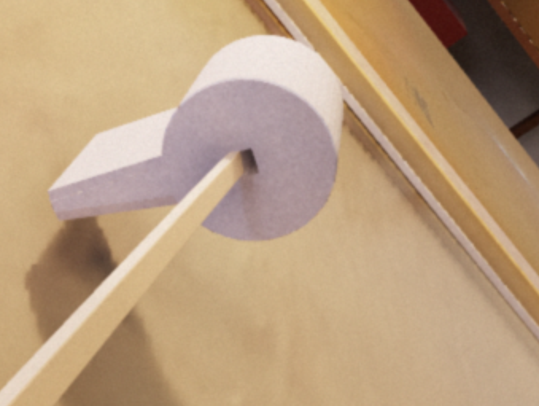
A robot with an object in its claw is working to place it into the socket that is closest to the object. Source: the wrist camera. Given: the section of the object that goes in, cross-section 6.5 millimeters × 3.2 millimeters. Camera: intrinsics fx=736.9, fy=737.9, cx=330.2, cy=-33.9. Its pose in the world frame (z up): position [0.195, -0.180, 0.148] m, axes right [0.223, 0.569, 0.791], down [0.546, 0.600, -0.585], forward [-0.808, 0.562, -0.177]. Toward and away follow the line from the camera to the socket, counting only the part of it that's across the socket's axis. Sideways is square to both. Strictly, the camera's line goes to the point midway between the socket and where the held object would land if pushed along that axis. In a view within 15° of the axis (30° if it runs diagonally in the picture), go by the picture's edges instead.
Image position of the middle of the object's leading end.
(236, 162)

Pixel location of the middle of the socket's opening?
(248, 162)

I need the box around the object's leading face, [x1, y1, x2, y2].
[227, 150, 244, 175]

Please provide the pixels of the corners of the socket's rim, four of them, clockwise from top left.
(236, 151), (251, 148), (259, 173), (244, 176)

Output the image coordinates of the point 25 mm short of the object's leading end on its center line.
(206, 197)

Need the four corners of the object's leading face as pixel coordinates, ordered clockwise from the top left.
(227, 152), (239, 150), (244, 173), (232, 175)

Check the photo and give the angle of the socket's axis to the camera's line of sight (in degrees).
29

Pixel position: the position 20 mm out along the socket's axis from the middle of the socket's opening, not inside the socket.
(233, 201)

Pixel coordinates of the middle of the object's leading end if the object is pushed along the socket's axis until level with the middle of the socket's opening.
(239, 154)

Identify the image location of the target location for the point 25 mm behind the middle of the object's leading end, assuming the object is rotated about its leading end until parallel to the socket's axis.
(215, 215)

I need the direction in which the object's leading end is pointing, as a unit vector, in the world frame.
[-0.80, 0.61, -0.04]

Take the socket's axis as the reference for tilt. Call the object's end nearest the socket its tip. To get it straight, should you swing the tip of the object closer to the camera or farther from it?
closer

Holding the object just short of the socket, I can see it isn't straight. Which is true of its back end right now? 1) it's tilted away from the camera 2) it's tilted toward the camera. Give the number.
2

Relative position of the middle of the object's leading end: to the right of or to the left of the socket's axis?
left

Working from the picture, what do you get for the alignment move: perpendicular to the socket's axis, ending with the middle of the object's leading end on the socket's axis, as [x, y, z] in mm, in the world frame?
[1.4, 2.7, 0.6]

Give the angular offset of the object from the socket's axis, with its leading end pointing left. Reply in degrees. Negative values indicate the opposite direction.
-7

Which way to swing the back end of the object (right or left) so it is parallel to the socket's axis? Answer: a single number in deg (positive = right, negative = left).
7

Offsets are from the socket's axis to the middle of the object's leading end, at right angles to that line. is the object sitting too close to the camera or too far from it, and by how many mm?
too close to the camera, 1.2 mm

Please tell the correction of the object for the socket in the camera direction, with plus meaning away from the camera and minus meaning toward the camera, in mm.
+1.2 mm
